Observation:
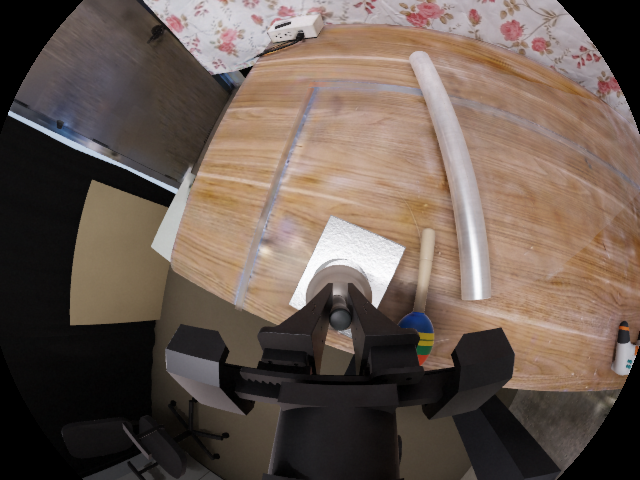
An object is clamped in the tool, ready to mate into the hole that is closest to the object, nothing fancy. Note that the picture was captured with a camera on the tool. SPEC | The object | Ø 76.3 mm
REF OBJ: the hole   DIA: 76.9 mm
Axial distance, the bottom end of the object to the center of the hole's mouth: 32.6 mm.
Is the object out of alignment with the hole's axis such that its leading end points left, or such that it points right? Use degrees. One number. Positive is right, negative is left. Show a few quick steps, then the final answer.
Leading end at (338, 298)
50 mm back along its center line: (339, 303)
If it were straight, that would be at (328, 302)
The difference has a component of 10.6 px right
At about 1.06 px/mm, that's 10.6 / 1.06 = 10.0 mm
Its tail end leans asin(10.0 / 50) = 12° that way, so its leading end points left
So: -12
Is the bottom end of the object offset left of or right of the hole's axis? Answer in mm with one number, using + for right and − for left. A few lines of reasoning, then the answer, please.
Leading end at (338, 298), hole at (339, 288)
Gap along the axis ≈ 32.6 mm
Pushed straight in, it lands at (343, 295)
Its miss has a component of 4.7 px right
Scale that way ≈ 0.77 px/mm
Offset = 4.7 / 0.77 = 6.1 mm
So: 6.1
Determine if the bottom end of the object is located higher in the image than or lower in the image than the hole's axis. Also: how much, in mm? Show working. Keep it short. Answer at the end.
Leading end at (338, 298), hole at (339, 288)
Gap along the axis ≈ 32.6 mm
Pushed straight in, it lands at (343, 295)
Its miss has a component of 7.8 px down in the image
Scale that way ≈ 0.78 px/mm
Offset = 7.8 / 0.78 = 10.0 mm
So: lower, 10.0 mm
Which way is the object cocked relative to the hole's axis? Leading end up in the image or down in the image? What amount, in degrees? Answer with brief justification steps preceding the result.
Leading end at (338, 298)
50 mm back along its center line: (339, 303)
If it were straight, that would be at (328, 302)
The difference has a component of 1.1 px down in the image
At about 1.07 px/mm, that's 1.1 / 1.07 = 1.0 mm
Its tail end leans asin(1.0 / 50) = 1° that way, so its leading end points up in the image
So: up, 1°
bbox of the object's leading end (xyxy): [305, 264, 372, 330]
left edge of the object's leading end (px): (305, 298)
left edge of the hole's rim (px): (310, 287)
